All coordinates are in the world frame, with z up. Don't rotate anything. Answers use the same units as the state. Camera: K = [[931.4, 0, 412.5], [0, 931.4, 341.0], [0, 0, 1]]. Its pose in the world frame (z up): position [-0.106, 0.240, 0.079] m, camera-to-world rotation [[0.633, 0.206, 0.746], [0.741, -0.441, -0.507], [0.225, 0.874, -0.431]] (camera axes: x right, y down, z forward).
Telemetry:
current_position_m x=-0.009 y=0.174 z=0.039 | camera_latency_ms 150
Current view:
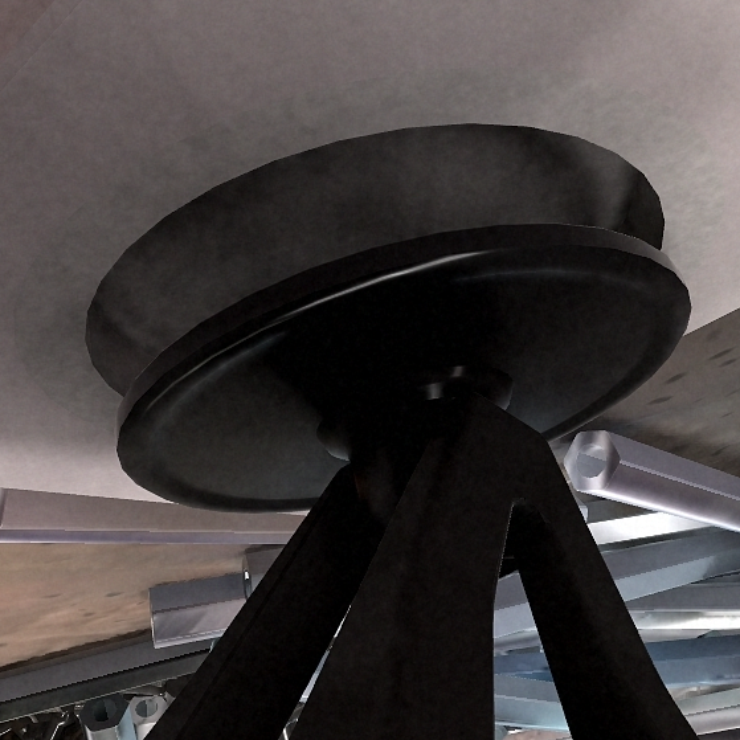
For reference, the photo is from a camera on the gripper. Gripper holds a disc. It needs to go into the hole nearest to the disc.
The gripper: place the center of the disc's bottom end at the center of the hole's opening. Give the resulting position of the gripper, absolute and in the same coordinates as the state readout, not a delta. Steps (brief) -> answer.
Now at x=-0.009 y=0.174 z=0.039
Move by x=-0.004 y=0.002 z=-0.009
x: -0.009 - 0.004 = -0.013
y: 0.174 + 0.002 = 0.176
z: 0.039 - 0.009 = 0.030
Answer: x=-0.013 y=0.176 z=0.030
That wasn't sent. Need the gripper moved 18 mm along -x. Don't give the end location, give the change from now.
x=-0.018 y=0.000 z=0.000
